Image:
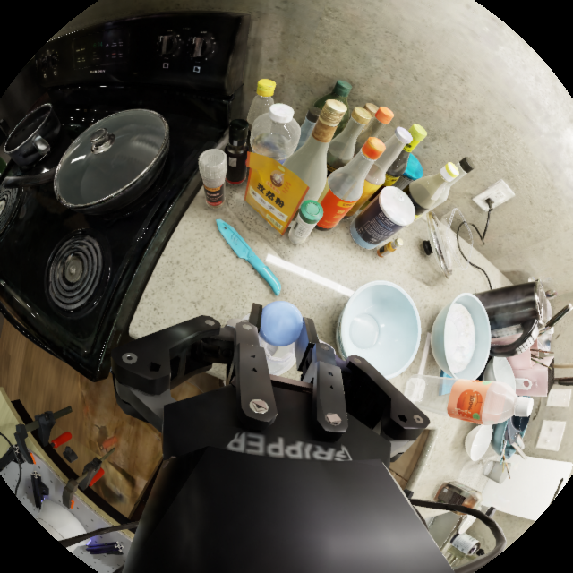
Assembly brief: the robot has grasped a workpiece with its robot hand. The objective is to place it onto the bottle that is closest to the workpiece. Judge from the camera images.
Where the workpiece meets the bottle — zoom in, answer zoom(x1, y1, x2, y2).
zoom(220, 270, 330, 380)
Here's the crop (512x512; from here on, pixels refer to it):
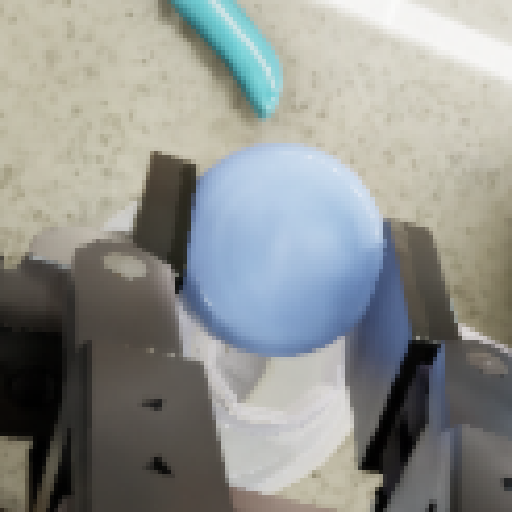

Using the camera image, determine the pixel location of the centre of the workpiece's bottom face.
x=268, y=252

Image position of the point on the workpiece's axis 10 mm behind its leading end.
x=278, y=250

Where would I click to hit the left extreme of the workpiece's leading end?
x=166, y=250

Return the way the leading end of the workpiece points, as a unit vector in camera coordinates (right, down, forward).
[-0.18, 0.19, 0.97]

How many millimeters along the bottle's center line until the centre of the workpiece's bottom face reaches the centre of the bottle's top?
Unclear from nearly end-on: probably 10 to 31 mm. A side view would help.

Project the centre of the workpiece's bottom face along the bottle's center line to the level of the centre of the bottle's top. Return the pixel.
x=246, y=259

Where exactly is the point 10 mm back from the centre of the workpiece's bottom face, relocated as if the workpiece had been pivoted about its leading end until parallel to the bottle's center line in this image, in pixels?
x=280, y=248

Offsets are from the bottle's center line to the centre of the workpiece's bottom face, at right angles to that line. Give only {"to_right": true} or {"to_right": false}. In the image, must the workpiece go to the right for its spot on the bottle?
{"to_right": true}

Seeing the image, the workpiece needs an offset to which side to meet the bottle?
The right

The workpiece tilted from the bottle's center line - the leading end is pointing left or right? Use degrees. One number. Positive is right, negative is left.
2

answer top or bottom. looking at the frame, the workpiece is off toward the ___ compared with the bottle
top
